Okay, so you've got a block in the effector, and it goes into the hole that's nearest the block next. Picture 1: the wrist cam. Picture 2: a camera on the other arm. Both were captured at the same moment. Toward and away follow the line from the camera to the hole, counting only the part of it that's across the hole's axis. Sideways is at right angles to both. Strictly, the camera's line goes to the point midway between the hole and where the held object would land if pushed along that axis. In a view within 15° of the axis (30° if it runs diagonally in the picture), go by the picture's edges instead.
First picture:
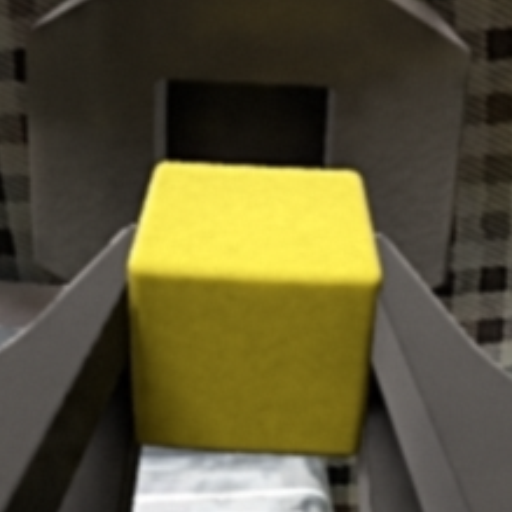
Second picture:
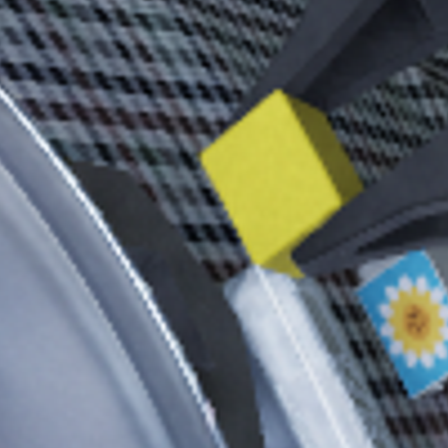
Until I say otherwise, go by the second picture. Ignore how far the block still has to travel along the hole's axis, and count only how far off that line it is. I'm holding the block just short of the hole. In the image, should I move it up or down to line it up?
down
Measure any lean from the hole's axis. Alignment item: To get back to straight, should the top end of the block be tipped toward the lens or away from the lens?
The top end should be tipped 4° toward the lens.
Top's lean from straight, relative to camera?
4° away from the camera.
